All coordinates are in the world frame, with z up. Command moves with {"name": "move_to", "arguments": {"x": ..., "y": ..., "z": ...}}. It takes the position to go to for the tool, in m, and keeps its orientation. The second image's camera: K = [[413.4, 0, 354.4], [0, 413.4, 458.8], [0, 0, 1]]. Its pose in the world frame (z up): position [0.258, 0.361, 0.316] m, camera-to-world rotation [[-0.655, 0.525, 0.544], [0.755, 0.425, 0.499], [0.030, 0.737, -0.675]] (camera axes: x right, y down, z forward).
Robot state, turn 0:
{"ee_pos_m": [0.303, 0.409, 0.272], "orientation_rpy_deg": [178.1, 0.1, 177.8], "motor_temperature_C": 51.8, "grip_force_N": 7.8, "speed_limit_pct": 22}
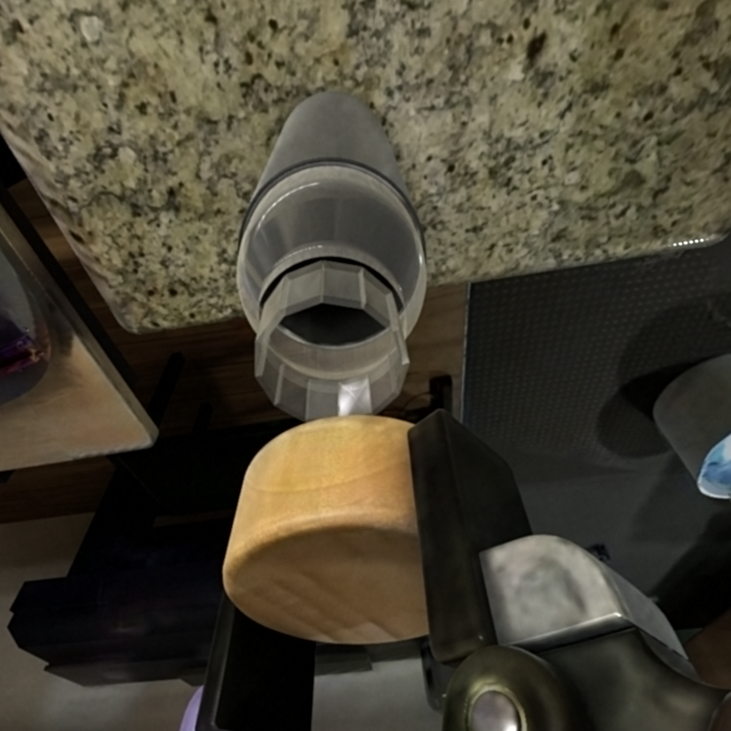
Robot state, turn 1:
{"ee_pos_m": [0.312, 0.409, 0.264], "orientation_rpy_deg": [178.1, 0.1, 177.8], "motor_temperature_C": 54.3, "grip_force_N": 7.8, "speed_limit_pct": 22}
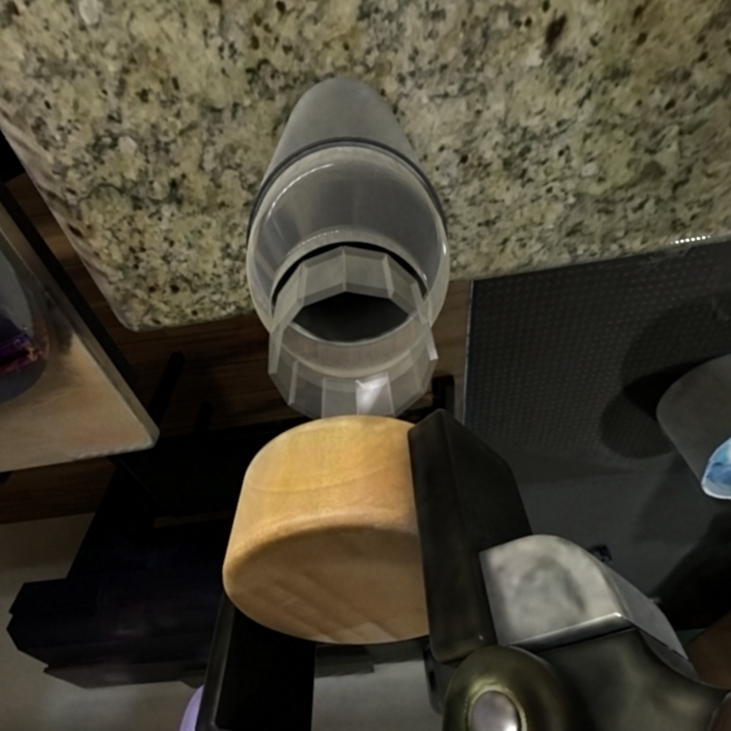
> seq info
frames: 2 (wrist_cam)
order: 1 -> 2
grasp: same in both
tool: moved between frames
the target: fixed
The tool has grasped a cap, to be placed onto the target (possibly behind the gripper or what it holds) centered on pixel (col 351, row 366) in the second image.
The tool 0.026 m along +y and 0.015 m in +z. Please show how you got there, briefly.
Now at [0.312, 0.409, 0.264]
Move by [0.000, 0.026, 0.015]
x: 0.312 + 0.000 = 0.312
y: 0.409 + 0.026 = 0.435
z: 0.264 + 0.015 = 0.279
So: {"name": "move_to", "arguments": {"x": 0.312, "y": 0.435, "z": 0.279}}

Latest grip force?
7.8 N

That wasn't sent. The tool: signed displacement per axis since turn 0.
[0.009, 0.000, -0.008]
